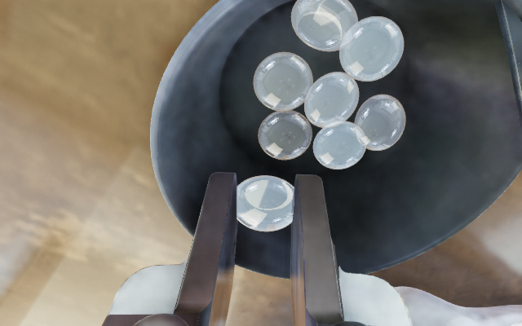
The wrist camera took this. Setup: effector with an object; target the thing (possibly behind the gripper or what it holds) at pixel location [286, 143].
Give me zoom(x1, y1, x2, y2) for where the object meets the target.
zoom(210, 80, 350, 220)
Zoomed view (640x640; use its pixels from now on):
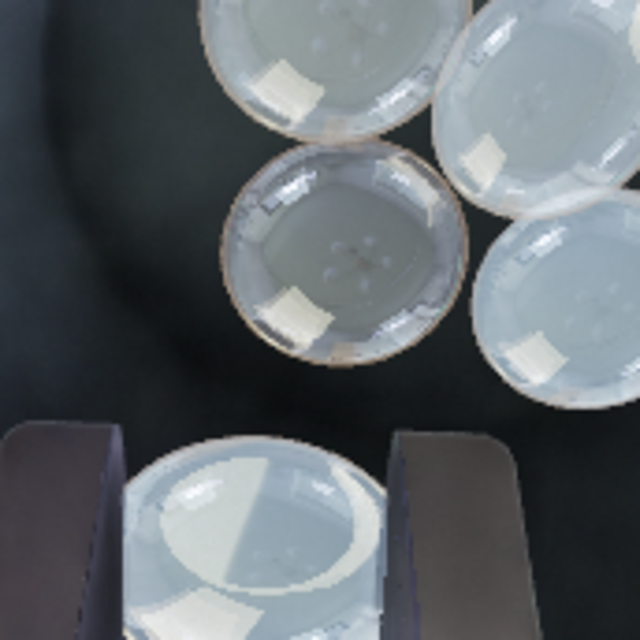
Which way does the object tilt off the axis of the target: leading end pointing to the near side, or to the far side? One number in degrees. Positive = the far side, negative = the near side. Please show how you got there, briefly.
If it were straight, the object would be seen about 39° from end-on
It's seen about 47° from end-on
Its tail end leans 47 - 39 = 8° to the far side, so its leading end points to the near side
Final answer: -8
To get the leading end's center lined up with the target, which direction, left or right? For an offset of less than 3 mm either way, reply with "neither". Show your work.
Leading end at (257, 525), target at (349, 290)
Gap along the axis ≈ 24.1 mm
Pushed straight on, it lands at (250, 325)
Its miss has a component of 102.5 px left
Scale that way ≈ 13.33 px/mm
Offset = 102.5 / 13.33 = 7.7 mm
Final answer: Right
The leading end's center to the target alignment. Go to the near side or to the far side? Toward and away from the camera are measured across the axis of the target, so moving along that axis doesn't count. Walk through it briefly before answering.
Leading end at (257, 525), target at (349, 290)
Gap along the axis ≈ 24.1 mm
Pushed straight on, it lands at (250, 325)
Its miss has a component of 25.6 px to the far side
Scale that way ≈ 11.48 px/mm
Offset = 25.6 / 11.48 = 2.2 mm
Final answer: Near side
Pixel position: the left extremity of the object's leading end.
(114, 530)
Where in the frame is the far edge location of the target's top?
(354, 355)
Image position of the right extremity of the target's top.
(427, 283)
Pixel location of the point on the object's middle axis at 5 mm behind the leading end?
(254, 587)
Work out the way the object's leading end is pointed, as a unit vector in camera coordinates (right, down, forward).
[0.05, -0.66, 0.75]
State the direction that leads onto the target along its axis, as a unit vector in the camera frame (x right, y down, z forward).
[-0.01, -0.55, 0.84]
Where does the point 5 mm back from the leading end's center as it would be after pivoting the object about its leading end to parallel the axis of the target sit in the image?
(259, 578)
